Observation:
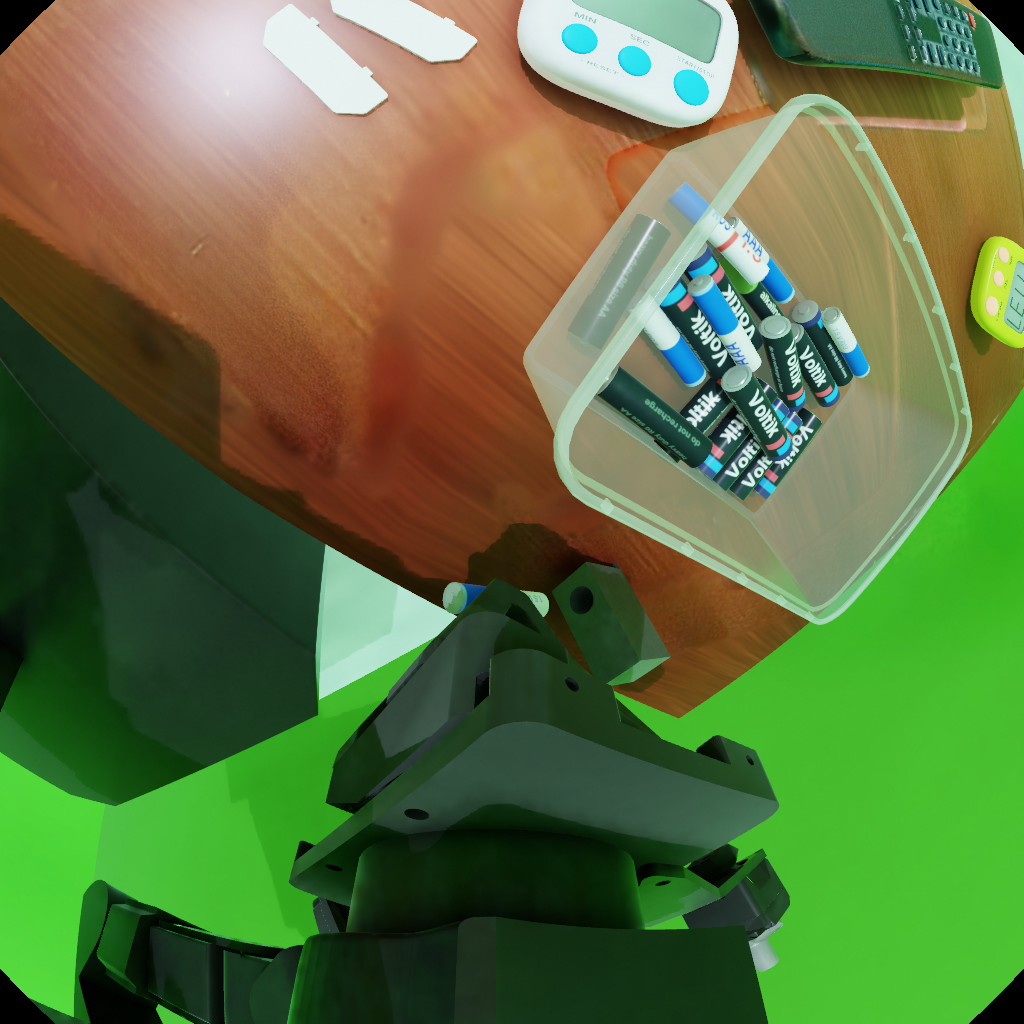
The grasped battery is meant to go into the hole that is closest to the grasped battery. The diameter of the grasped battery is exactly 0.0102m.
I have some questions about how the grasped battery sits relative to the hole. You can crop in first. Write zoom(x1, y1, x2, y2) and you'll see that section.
zoom(520, 560, 630, 670)
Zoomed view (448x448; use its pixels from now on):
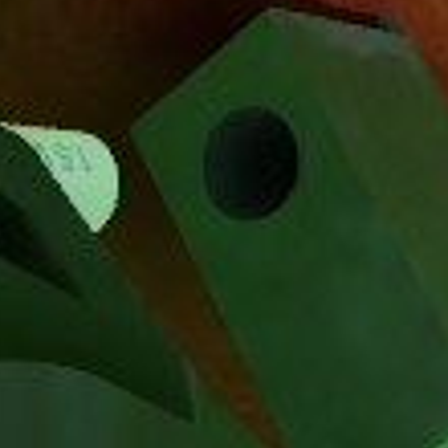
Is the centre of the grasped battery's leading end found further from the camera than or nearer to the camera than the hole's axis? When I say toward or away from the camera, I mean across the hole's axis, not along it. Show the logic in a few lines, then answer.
Leading end at (79, 186), hole at (249, 163)
Gap along the axis ≈ 31.4 mm
Pushed straight in, it lands at (264, 201)
Its miss has a component of 18.5 px nearer to the camera
Scale that way ≈ 7.53 px/mm
Offset = 18.5 / 7.53 = 2.5 mm
So: Nearer
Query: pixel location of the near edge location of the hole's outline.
(298, 167)
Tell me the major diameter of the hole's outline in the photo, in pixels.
117 px
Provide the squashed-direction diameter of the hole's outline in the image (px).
95 px
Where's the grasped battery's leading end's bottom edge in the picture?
(73, 239)
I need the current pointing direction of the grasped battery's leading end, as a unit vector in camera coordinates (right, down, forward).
[0.68, 0.20, 0.70]
